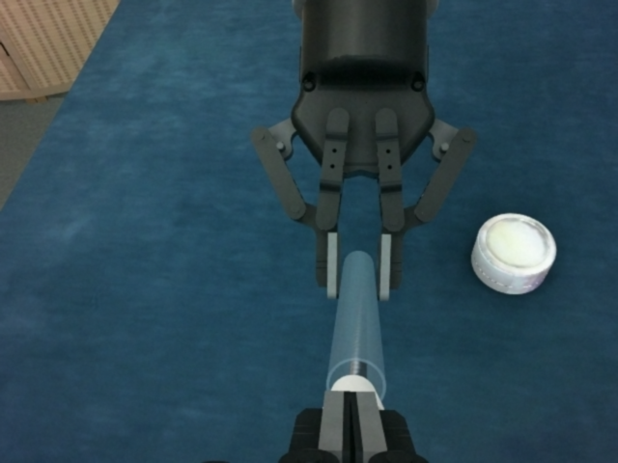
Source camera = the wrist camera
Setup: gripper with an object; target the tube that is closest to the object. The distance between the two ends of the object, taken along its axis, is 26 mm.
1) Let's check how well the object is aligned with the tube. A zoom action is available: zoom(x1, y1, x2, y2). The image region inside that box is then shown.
zoom(270, 310, 390, 430)
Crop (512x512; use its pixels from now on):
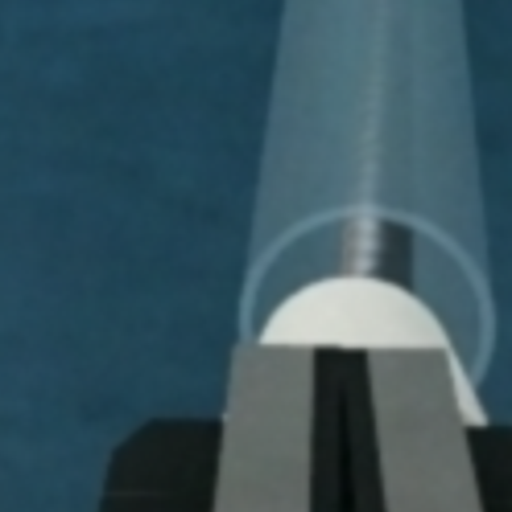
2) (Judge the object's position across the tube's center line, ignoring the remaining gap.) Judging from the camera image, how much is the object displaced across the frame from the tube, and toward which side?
0.9 mm toward the left
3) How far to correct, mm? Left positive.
-0.9 mm
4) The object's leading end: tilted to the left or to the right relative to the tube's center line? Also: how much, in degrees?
left, 0.5 degrees
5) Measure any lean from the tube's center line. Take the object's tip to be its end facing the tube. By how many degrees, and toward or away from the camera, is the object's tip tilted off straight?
5.0 degrees, away from the camera.
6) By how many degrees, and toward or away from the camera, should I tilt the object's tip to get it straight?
5.0 degrees, toward the camera.
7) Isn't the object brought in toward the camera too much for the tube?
Yes
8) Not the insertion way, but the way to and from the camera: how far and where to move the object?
3.1 mm farther from the camera
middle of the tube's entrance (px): (366, 327)
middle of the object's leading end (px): (354, 371)
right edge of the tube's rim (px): (481, 332)
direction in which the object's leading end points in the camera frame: [0.08, -0.07, 0.99]
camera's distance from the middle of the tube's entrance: 19.9 cm
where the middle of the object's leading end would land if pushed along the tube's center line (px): (355, 291)
